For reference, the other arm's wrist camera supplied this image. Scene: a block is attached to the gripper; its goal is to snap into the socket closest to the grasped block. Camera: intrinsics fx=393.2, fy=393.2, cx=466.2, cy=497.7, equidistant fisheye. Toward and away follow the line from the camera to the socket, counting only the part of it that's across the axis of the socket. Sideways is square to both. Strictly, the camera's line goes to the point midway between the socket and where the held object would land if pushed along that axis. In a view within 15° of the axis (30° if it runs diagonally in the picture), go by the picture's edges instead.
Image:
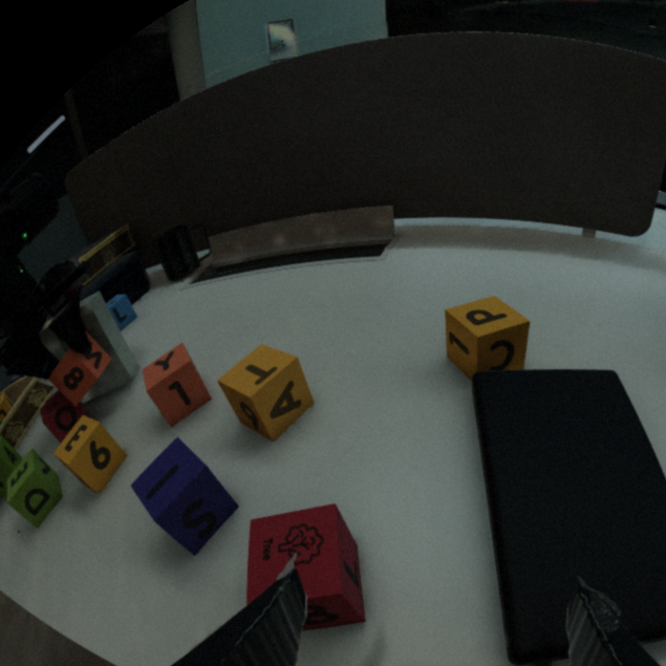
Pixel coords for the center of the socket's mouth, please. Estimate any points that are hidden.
(77, 344)
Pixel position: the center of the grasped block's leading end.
(87, 358)
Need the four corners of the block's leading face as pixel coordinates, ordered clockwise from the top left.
(86, 330), (112, 358), (90, 385), (64, 359)
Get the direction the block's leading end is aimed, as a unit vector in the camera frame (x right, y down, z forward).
[-0.39, -0.69, 0.61]
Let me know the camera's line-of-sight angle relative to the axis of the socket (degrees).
44.2
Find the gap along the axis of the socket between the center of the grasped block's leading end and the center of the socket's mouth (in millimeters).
16
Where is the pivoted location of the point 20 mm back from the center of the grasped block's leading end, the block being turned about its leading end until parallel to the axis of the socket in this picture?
(81, 369)
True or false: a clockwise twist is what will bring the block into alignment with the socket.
True
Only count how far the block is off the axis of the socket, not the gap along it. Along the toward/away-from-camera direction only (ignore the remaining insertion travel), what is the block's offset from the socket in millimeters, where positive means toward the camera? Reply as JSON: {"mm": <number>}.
{"mm": 9}
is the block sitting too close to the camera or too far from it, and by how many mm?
too close to the camera, 9 mm
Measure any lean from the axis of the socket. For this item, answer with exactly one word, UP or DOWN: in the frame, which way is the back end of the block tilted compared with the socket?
UP
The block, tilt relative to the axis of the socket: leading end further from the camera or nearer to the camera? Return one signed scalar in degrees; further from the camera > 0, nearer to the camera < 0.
+11.0
